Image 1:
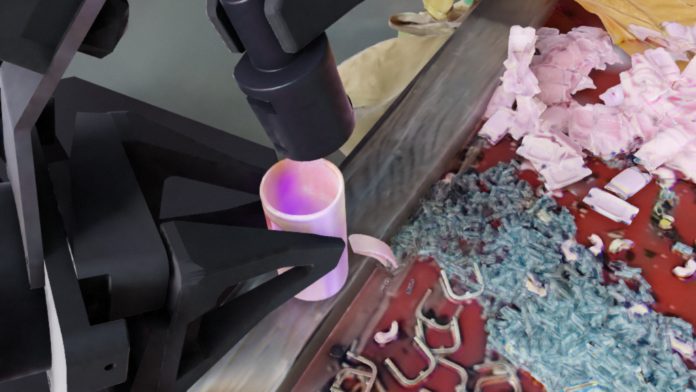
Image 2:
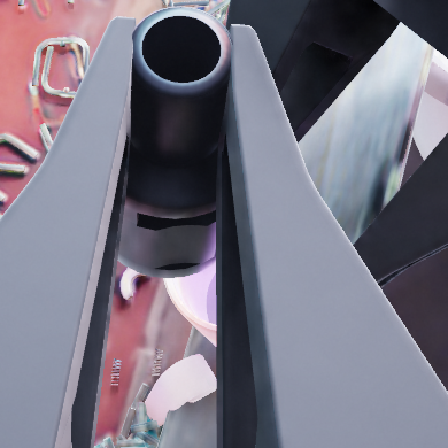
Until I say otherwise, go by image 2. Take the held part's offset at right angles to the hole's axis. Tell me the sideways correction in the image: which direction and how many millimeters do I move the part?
Right, 8.4 mm

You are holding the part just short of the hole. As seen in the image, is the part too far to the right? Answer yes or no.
No

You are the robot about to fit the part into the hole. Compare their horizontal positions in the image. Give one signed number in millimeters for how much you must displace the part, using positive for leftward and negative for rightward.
-8.4 mm

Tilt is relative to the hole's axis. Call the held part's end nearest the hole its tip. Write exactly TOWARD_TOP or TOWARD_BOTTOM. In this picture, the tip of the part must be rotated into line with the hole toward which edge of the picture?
TOWARD_TOP

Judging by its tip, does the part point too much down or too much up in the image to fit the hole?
down

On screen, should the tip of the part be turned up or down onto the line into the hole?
up

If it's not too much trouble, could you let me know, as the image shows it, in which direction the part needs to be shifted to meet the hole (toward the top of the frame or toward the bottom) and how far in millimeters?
Toward the bottom of the frame, 3.0 mm

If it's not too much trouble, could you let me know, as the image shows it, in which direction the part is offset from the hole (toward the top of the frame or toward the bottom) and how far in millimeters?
Toward the top of the frame, 3.0 mm

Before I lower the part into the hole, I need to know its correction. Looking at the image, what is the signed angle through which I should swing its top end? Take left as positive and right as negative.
11.5°
